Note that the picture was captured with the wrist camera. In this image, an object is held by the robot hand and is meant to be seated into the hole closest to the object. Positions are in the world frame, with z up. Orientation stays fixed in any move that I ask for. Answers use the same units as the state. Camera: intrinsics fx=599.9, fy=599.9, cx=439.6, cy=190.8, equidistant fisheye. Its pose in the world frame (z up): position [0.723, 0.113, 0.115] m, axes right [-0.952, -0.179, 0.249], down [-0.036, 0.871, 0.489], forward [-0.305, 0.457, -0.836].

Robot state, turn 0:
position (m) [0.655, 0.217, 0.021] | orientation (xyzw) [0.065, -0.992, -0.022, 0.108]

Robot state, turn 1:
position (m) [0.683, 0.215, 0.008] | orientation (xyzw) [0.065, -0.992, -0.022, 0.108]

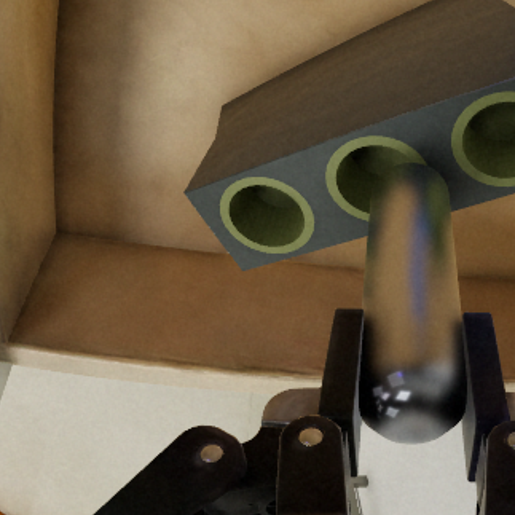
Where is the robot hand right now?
[0.683, 0.215, 0.008]
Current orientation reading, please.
[0.065, -0.992, -0.022, 0.108]
